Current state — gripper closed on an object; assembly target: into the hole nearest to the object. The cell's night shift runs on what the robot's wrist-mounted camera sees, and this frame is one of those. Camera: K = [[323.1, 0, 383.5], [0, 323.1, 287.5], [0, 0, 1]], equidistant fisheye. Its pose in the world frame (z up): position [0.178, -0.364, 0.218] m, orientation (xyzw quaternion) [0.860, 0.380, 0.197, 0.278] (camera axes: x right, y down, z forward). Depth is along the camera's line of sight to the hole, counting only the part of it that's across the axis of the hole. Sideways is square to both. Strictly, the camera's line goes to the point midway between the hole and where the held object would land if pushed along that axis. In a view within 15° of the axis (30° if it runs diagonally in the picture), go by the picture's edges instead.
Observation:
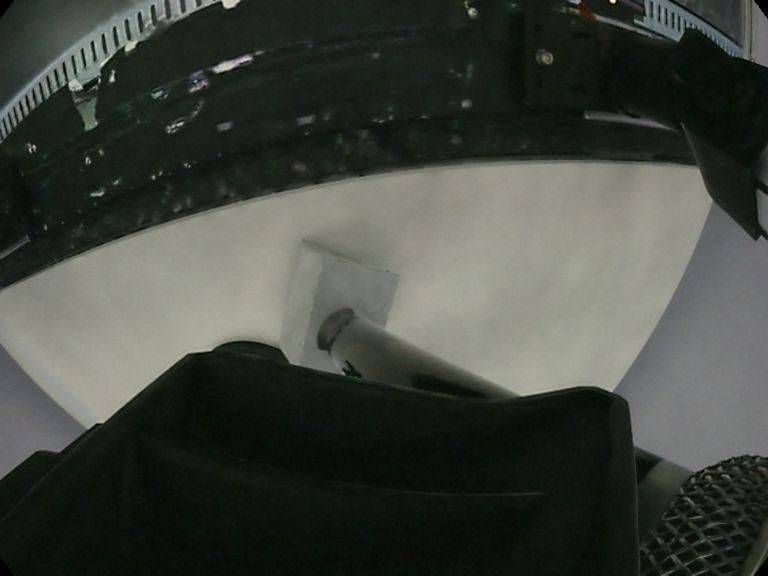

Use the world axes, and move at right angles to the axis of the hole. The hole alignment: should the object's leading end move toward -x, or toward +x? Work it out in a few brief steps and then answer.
Move toward the bottom of the picture ≈ 0.3 mm, along [-0.08, -0.83, 0.55]
Move further from the camera ≈ -4.1 mm, along [1.00, -0.06, 0.04]
x: 0.3 × -0.08 + -4.1 × 1.0 = -4.1 mm
Answer: -x
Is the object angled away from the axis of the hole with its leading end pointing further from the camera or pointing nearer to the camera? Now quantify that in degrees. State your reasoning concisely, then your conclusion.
If it were straight, the object would be seen about 35° from end-on
It's seen about 20° from end-on
Its tail end leans 35 - 20 = 15° nearer to the camera, so its leading end points further from the camera
Answer: Further, 15 degrees
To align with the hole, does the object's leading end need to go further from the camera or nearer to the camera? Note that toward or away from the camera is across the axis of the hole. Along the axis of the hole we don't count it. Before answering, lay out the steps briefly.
Leading end at (352, 342), hole at (344, 336)
Gap along the axis ≈ 5.8 mm
Pushed straight in, it lands at (348, 339)
Its miss has a component of 5.1 px further from the camera
Scale that way ≈ 1.25 px/mm
Offset = 5.1 / 1.25 = 4.1 mm
Answer: Nearer
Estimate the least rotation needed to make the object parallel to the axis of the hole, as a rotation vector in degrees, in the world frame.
[0, 12, -8]
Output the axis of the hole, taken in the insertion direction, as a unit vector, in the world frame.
[0.00, -0.55, -0.83]
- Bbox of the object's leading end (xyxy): [326, 315, 378, 367]
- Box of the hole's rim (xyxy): [316, 307, 370, 363]
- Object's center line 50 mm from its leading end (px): (378, 363)
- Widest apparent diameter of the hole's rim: 59 px
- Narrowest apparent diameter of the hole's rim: 50 px
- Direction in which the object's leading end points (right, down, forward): [-0.35, -0.07, 0.93]
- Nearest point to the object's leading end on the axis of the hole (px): (348, 339)
